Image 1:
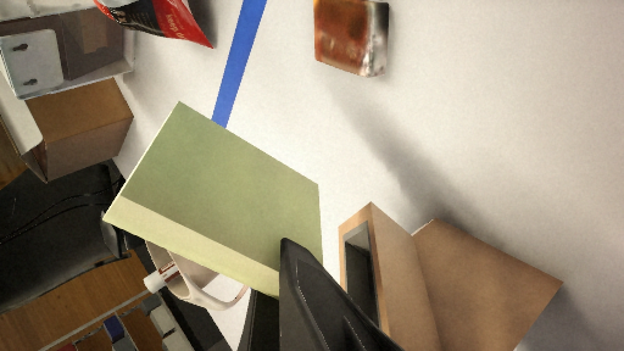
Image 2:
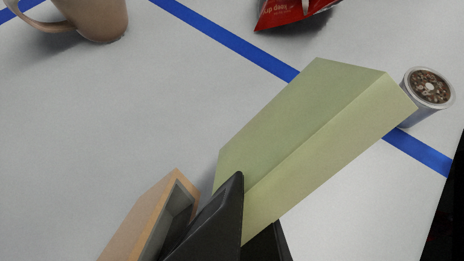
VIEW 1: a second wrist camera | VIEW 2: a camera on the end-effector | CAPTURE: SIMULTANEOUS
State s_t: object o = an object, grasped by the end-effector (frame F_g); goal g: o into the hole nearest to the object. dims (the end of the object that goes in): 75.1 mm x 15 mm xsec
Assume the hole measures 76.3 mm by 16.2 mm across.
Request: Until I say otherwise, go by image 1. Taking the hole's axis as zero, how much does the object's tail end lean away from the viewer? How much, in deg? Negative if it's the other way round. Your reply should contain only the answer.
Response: 0
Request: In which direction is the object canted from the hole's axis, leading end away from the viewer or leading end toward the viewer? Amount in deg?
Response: 0°
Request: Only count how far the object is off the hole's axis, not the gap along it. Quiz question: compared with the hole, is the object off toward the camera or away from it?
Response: Away from it
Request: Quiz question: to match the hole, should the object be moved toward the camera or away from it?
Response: Toward it
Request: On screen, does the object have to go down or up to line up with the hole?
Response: Down
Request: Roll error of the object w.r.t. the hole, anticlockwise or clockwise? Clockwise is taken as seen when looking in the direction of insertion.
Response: anticlockwise
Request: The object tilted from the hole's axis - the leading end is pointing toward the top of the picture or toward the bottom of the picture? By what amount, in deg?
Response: 5° up
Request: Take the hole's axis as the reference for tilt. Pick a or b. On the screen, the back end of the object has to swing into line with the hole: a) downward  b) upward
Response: b
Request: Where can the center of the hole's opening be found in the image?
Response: [360, 286]
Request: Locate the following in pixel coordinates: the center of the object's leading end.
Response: [311, 238]
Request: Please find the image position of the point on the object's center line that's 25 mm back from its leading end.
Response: [265, 210]
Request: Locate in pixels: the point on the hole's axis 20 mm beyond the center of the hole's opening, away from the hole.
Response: [329, 264]
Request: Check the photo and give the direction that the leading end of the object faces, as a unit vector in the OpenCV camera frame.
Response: [0.77, 0.53, 0.36]
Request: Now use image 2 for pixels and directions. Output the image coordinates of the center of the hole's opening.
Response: [170, 230]
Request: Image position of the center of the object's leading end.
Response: [224, 189]
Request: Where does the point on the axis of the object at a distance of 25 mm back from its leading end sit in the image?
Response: [261, 157]
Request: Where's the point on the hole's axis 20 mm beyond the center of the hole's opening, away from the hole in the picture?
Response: [200, 207]
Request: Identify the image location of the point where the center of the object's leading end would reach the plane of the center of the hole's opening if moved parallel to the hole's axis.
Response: [175, 226]
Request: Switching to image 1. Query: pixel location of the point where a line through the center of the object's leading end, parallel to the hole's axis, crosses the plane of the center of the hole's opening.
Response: [362, 276]
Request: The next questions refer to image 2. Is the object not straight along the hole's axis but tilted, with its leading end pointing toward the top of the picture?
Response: no
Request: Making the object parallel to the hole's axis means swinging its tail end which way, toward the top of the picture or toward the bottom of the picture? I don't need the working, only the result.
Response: down
